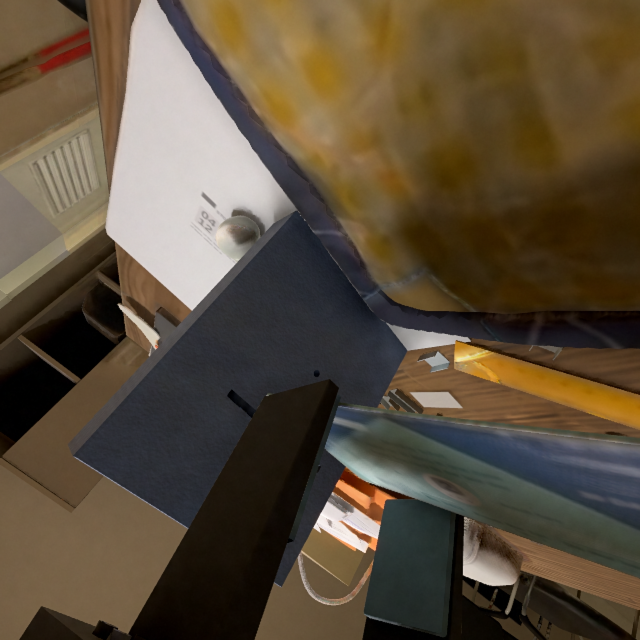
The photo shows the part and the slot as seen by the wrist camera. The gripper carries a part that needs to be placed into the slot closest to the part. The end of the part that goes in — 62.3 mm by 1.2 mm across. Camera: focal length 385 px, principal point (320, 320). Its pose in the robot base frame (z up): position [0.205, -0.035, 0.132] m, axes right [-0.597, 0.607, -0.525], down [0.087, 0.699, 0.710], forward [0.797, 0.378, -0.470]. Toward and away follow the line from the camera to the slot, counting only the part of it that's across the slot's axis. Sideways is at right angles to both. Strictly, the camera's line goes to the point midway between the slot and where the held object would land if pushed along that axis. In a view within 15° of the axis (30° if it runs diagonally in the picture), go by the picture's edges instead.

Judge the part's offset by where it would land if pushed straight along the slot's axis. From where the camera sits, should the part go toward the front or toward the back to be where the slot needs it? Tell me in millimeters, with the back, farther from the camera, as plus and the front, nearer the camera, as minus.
+2.4 mm
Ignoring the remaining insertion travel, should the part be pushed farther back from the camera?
Yes.
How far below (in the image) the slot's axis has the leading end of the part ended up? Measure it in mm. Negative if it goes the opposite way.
-2.2
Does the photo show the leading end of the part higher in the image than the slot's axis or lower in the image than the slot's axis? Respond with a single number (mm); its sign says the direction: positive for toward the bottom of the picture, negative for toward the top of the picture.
-2.2
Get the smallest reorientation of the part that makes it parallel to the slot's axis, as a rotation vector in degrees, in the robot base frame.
[0, 0, -1]
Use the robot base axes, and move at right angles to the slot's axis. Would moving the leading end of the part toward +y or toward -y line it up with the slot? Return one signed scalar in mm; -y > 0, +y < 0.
-3.0
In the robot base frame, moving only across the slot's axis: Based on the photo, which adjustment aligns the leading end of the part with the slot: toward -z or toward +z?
+z
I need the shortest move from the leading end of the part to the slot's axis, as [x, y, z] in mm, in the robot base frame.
[0.0, 3.0, 1.2]
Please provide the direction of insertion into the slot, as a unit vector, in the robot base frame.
[1.00, 0.00, 0.00]
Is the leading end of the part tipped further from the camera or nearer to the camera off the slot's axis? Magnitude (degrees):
1° further
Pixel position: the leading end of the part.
(315, 439)
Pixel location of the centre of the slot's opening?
(277, 434)
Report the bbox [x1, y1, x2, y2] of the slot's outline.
[227, 392, 320, 470]
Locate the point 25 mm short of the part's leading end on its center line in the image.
(356, 450)
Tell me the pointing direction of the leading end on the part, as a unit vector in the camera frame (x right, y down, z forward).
[-0.58, 0.09, 0.81]
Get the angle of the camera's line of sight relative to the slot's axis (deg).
32
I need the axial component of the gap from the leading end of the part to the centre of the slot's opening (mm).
33.4
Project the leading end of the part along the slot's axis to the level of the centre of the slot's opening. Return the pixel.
(274, 428)
